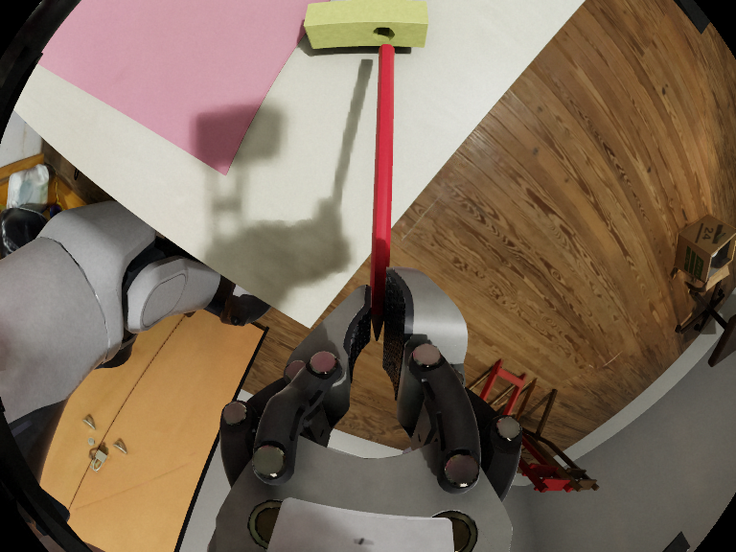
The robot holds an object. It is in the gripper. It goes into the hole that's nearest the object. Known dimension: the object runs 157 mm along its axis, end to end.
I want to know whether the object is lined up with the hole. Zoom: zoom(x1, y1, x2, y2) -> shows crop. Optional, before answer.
zoom(330, 0, 430, 100)
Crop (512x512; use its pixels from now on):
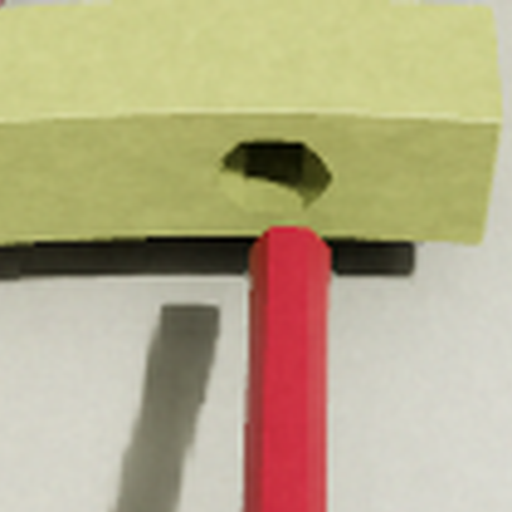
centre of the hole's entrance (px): (272, 176)
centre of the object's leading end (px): (290, 248)
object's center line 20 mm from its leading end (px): (287, 381)
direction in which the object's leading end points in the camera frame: [0.04, -1.00, -0.03]
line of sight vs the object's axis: 48°
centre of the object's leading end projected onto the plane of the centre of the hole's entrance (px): (291, 186)

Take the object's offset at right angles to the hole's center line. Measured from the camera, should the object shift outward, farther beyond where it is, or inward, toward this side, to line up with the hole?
Inward

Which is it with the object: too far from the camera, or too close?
Too far from the camera, 1.7 mm.

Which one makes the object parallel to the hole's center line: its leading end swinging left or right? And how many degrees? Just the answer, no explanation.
0°
